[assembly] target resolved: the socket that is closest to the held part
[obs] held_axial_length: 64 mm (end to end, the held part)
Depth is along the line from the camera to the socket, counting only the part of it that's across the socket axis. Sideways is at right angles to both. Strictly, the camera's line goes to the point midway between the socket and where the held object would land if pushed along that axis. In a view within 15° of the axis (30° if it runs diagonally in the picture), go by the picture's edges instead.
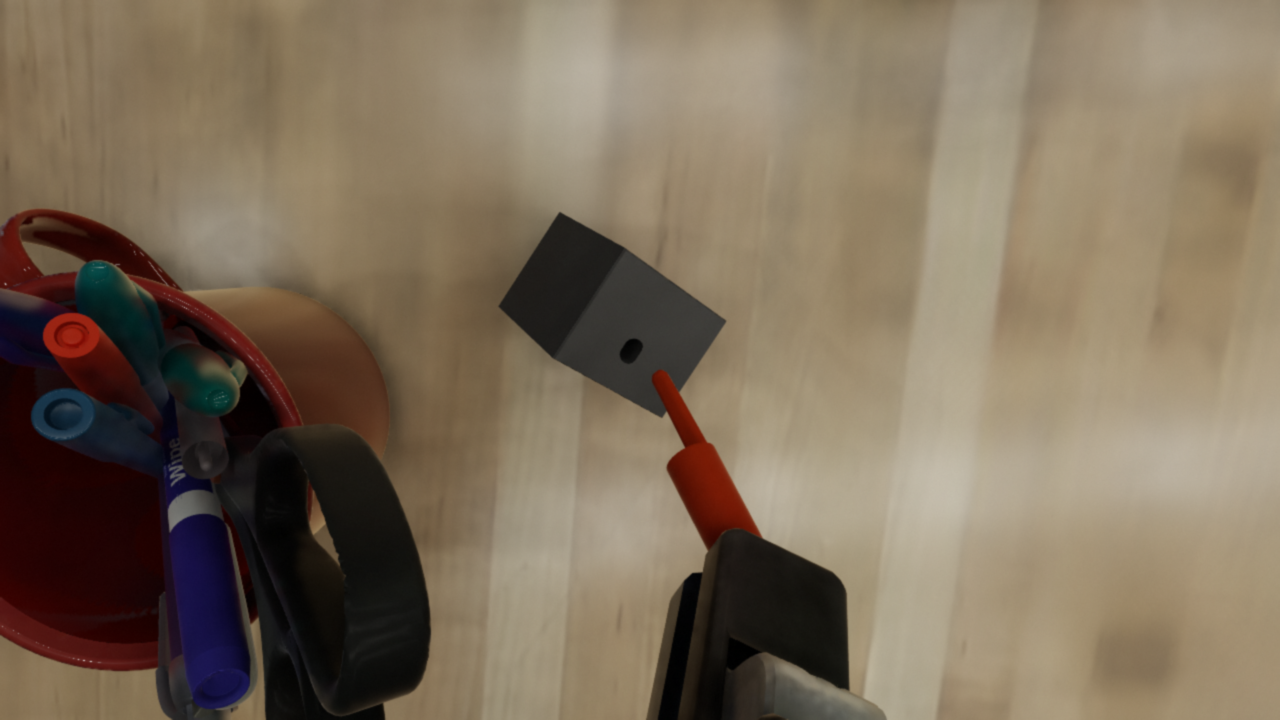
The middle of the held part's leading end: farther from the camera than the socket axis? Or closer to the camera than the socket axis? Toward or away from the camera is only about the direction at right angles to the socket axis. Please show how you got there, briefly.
Leading end at (657, 372), socket at (630, 350)
Gap along the axis ≈ 22.0 mm
Pushed straight in, it lands at (608, 335)
Its miss has a component of 27.3 px closer to the camera
Scale that way ≈ 3.61 px/mm
Offset = 27.3 / 3.61 = 7.6 mm
Final answer: Closer
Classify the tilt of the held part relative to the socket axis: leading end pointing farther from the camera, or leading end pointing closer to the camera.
Closer
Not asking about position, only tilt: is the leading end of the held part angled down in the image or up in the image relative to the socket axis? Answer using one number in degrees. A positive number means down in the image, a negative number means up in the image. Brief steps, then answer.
Leading end at (657, 372)
30 mm back along its center line: (722, 496)
If it were straight, that would be at (744, 440)
The difference has a component of 59.0 px down in the image
At about 5.74 px/mm, that's 59.0 / 5.74 = 10.3 mm
Its tail end leans asin(10.3 / 30) = 20° that way, so its leading end points up in the image
Final answer: -20
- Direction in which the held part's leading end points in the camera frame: [-0.38, -0.72, 0.58]
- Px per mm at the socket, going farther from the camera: 3.5
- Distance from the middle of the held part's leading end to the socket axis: 7.6 mm
